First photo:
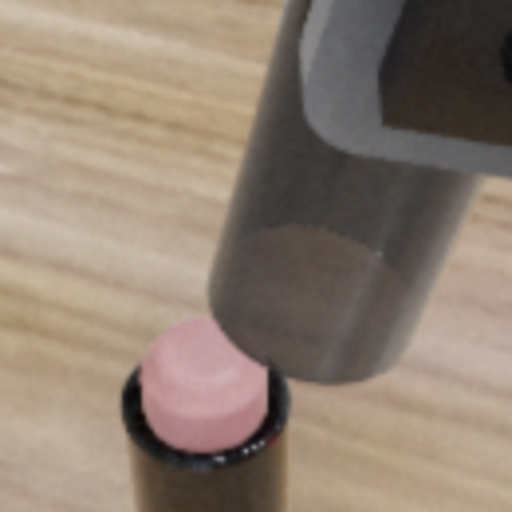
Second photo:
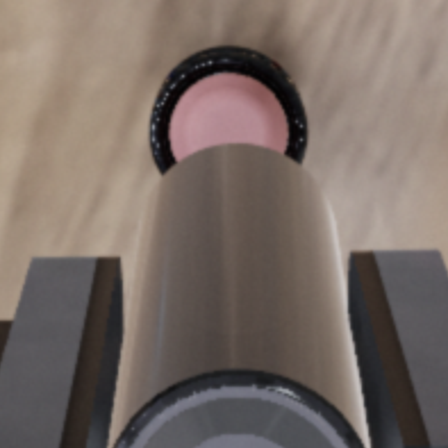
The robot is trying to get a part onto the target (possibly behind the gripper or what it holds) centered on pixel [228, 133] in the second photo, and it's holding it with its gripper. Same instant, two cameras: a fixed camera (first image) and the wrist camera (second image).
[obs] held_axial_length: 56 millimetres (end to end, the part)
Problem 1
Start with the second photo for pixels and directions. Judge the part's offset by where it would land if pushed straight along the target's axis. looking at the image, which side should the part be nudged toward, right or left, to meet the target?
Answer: left
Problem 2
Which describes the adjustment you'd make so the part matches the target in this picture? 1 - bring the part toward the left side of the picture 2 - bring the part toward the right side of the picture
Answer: 1
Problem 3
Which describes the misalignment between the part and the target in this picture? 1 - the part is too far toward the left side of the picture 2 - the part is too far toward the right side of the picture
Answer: 2
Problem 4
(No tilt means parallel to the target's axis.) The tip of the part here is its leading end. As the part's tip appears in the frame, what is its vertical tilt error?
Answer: Tip tilted up
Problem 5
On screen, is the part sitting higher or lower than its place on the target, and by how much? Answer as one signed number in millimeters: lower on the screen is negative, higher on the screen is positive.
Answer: -9.7 mm
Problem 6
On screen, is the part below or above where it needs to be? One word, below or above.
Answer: below
